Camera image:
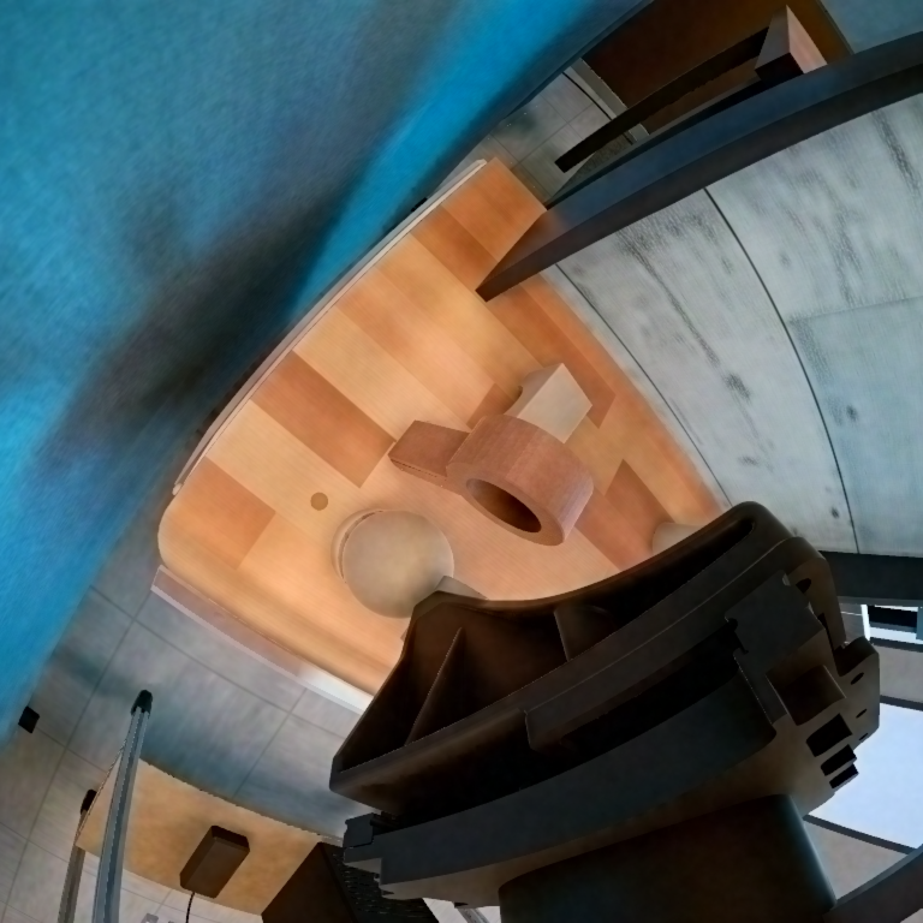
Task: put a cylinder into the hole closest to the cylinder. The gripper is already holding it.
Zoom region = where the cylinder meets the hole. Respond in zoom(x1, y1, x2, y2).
zoom(430, 390, 660, 620)
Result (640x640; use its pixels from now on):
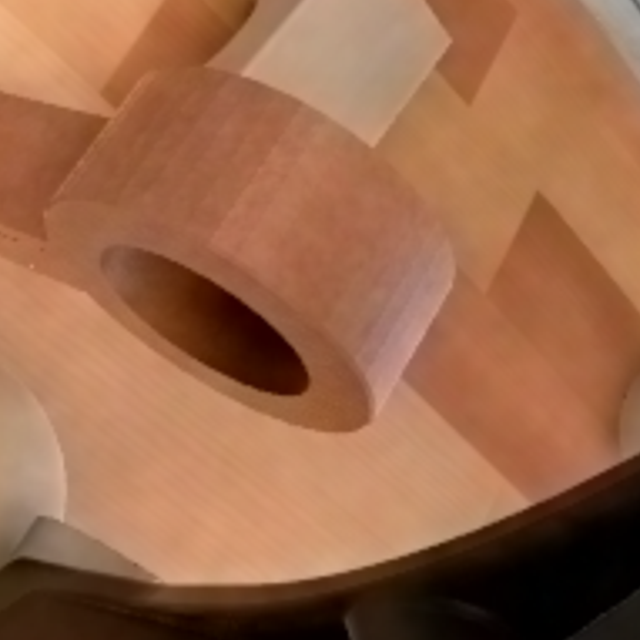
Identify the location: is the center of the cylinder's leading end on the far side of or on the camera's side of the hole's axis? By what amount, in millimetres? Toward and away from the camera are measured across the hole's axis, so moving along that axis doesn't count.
Far side, 7.2 mm
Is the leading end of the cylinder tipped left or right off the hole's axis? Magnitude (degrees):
0 degrees
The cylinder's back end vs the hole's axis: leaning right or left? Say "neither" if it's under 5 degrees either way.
neither
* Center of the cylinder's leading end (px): (129, 576)
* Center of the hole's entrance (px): (202, 323)
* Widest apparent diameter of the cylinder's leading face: 220 px
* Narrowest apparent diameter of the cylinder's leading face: 29 px
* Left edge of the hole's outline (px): (99, 256)
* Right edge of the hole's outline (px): (306, 391)
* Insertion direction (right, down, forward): [0.56, -0.76, 0.33]
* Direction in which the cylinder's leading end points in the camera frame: [0.55, -0.76, 0.35]
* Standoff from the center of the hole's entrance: 32.2 mm
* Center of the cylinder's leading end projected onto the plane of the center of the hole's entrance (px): (259, 379)
